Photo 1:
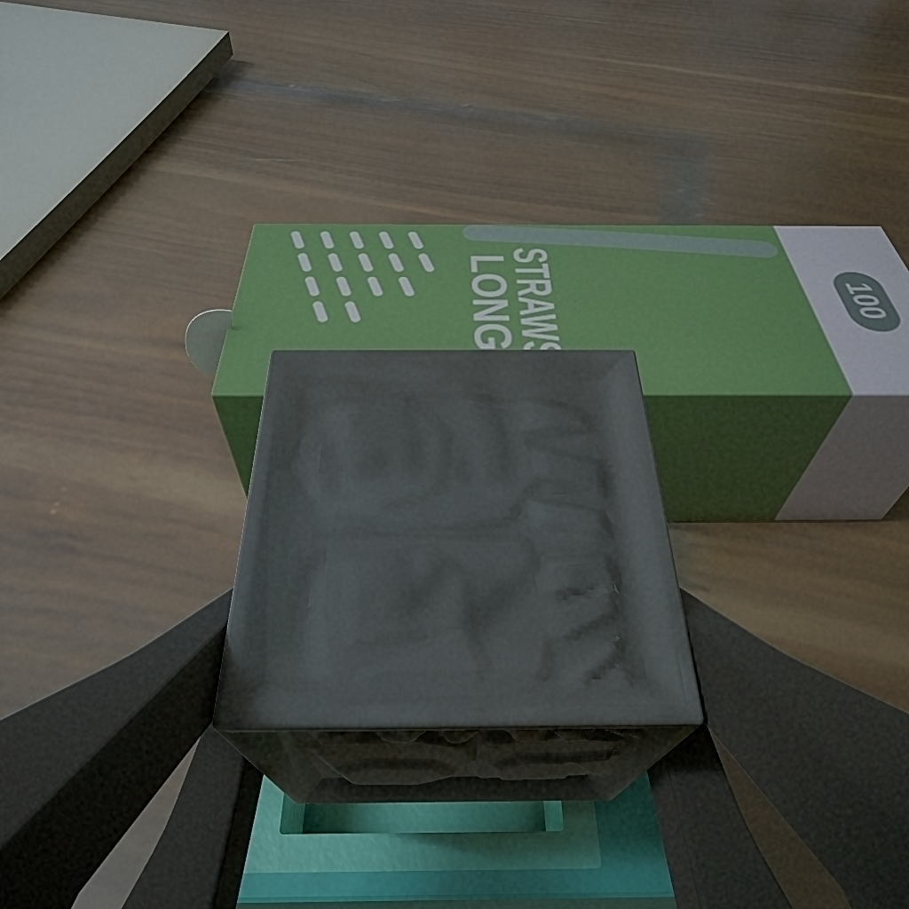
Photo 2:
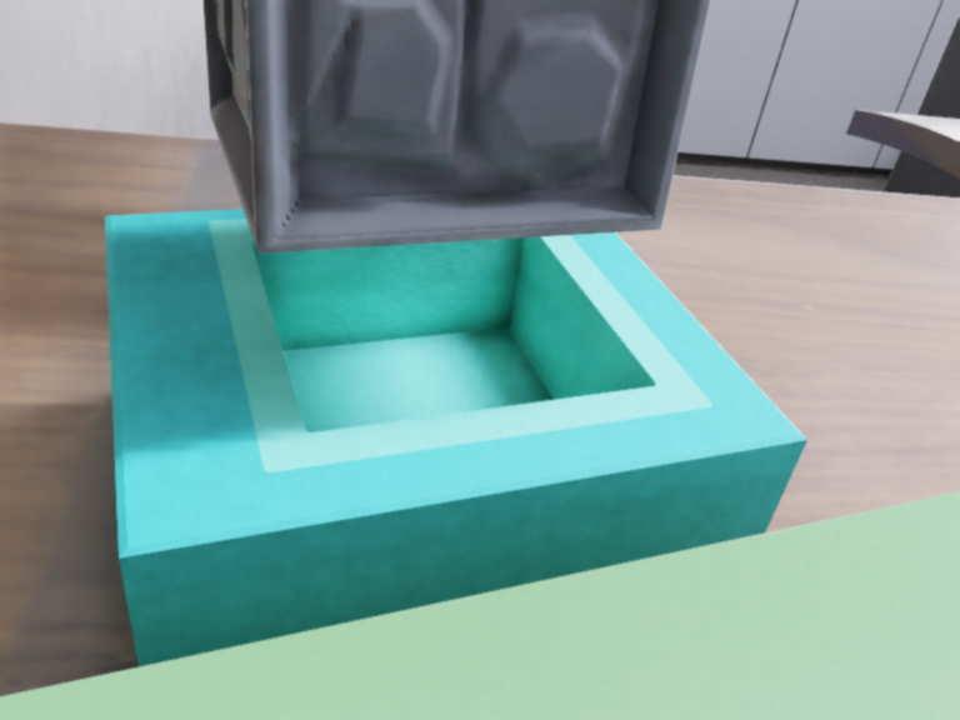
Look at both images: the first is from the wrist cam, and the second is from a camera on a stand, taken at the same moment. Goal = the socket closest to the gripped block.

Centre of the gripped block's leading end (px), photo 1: [452, 646]
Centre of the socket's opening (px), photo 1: [423, 693]
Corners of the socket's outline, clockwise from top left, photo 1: [309, 580], [539, 579], [564, 831], [279, 834]
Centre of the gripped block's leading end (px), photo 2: [415, 169]
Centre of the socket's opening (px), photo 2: [438, 305]
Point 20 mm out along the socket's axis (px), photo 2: [450, 196]
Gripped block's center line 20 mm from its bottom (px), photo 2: [424, 28]
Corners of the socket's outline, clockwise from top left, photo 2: [249, 235], [526, 219], [657, 385], [306, 433]
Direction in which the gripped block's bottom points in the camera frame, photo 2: [-0.09, 0.85, 0.51]
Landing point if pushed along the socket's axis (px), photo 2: [404, 306]
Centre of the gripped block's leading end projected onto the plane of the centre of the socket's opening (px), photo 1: [450, 694]

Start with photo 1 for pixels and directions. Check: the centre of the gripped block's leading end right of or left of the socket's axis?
Right

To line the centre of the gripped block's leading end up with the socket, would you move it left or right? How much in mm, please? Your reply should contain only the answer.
Left, 5.8 mm

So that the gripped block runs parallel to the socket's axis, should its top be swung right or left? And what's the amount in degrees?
0°

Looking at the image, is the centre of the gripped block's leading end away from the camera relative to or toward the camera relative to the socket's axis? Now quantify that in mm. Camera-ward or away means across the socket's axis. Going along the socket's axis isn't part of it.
Toward, 0.5 mm

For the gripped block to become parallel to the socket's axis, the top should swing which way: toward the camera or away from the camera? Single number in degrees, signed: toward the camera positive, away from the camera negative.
-6

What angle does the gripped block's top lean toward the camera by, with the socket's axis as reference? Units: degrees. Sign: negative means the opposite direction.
6

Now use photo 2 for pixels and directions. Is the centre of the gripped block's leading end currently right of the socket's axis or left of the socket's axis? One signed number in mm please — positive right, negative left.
-5.6

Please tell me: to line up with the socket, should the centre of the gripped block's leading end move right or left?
Right
